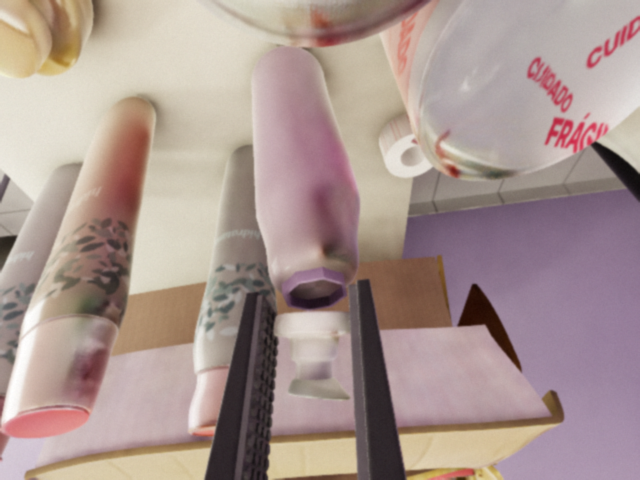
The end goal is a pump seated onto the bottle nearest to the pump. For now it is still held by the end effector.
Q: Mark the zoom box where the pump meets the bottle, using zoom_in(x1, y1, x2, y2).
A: zoom_in(180, 230, 380, 430)
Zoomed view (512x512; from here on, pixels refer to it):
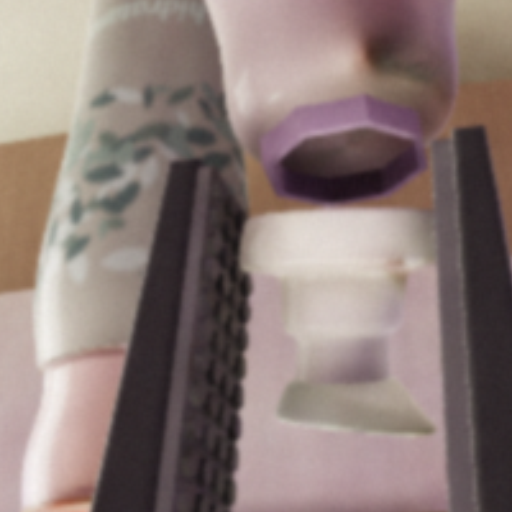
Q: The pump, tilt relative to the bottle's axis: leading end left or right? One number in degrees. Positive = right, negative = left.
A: +5
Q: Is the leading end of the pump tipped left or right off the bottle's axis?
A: Right
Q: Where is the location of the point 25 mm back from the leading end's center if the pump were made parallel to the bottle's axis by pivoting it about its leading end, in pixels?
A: [368, 385]
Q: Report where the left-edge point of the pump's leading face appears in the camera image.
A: [244, 218]
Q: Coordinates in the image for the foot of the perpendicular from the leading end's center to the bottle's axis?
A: [353, 215]
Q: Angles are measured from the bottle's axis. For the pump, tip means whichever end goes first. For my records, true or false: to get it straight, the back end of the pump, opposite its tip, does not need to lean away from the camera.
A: True
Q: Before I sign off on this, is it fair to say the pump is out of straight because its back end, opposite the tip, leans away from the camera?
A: Yes
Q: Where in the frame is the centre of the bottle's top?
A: [347, 168]
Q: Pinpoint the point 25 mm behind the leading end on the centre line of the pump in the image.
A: [353, 394]
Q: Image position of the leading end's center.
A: [348, 215]
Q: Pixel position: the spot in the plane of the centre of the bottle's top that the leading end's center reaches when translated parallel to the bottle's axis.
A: [343, 168]
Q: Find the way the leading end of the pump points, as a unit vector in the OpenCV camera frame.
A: [-0.03, -0.96, 0.29]
